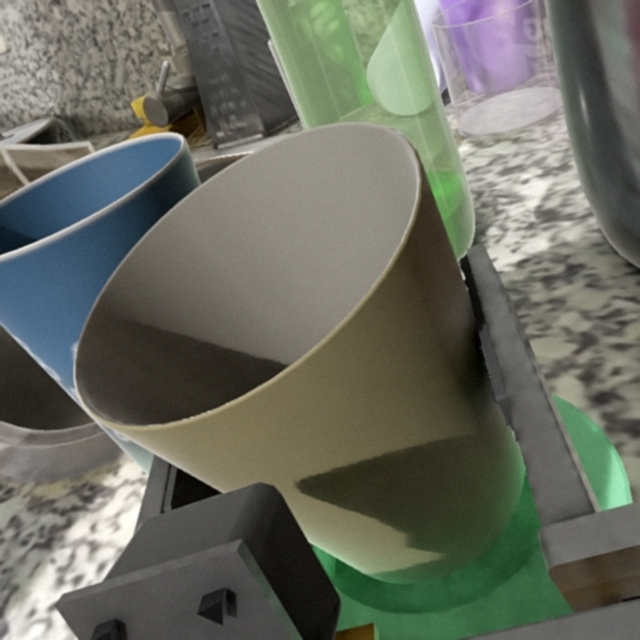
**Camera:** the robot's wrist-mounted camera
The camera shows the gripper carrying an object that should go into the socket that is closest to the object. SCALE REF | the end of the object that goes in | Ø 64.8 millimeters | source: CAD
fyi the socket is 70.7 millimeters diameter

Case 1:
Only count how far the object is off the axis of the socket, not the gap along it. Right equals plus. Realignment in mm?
-1 mm

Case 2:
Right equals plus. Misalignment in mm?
1 mm

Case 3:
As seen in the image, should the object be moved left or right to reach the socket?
Left

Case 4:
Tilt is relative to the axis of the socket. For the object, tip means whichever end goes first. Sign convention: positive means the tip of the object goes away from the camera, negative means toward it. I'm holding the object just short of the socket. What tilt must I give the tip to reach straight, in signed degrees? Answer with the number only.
-7

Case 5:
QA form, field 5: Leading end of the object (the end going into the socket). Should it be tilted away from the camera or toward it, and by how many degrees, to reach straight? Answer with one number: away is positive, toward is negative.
-7°

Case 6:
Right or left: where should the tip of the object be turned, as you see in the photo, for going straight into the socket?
left

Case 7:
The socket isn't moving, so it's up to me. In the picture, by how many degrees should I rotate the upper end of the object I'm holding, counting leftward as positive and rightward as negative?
-11°

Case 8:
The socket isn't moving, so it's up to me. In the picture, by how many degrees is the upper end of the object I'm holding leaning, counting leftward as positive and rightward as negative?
11°
